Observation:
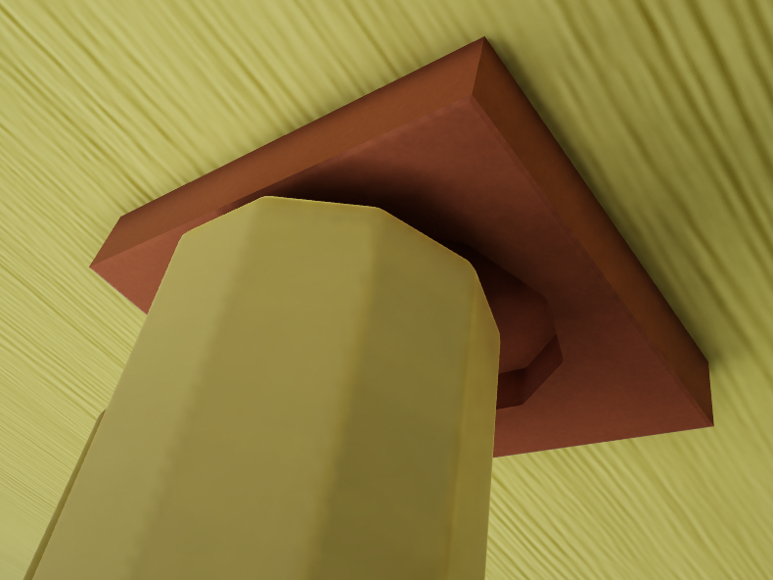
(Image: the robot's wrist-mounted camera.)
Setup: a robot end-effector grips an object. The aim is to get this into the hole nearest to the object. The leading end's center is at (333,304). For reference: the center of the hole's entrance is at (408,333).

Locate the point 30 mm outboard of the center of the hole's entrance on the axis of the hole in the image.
(386,430)
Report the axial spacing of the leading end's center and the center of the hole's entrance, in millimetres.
12.3 mm
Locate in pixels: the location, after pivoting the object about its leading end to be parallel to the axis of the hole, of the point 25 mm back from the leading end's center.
(305,390)
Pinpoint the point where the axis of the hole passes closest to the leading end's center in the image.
(400,371)
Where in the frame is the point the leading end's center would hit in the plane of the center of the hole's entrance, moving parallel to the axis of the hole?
(345,267)
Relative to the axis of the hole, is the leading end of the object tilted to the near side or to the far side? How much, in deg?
near side, 2 deg
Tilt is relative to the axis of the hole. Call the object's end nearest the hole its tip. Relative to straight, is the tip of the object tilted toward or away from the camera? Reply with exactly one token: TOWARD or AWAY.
TOWARD
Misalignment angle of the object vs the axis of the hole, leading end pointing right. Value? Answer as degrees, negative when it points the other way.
-4
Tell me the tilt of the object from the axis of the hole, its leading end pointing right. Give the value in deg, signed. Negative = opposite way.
-4
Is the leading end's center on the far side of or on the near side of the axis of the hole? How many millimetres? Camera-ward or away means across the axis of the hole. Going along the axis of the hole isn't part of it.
near side, 20.3 mm
